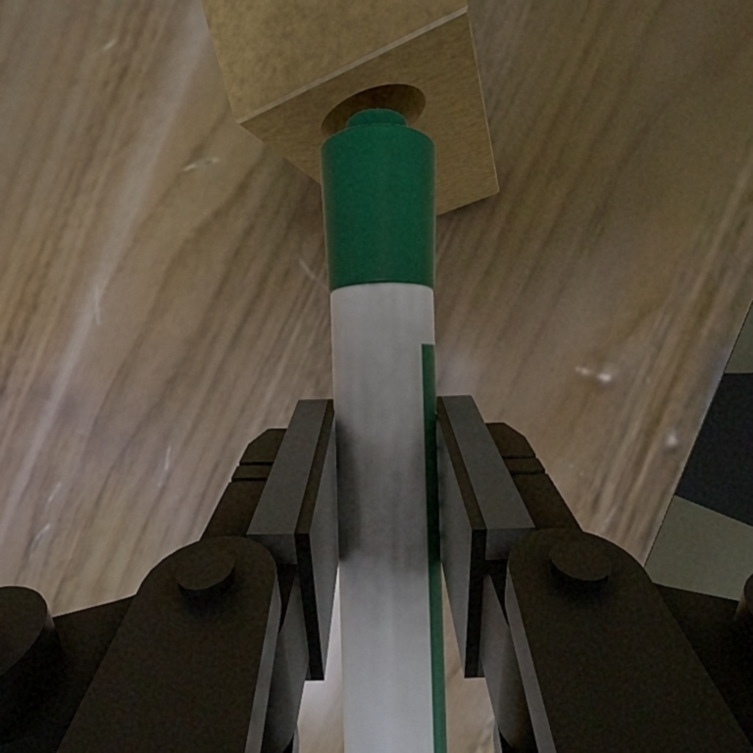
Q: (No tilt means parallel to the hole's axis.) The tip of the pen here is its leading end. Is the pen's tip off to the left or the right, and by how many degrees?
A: The right, 14°
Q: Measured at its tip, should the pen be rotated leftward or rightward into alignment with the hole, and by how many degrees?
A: Leftward, 14°
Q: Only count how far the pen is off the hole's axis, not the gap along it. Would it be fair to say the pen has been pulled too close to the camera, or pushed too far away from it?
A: pulled
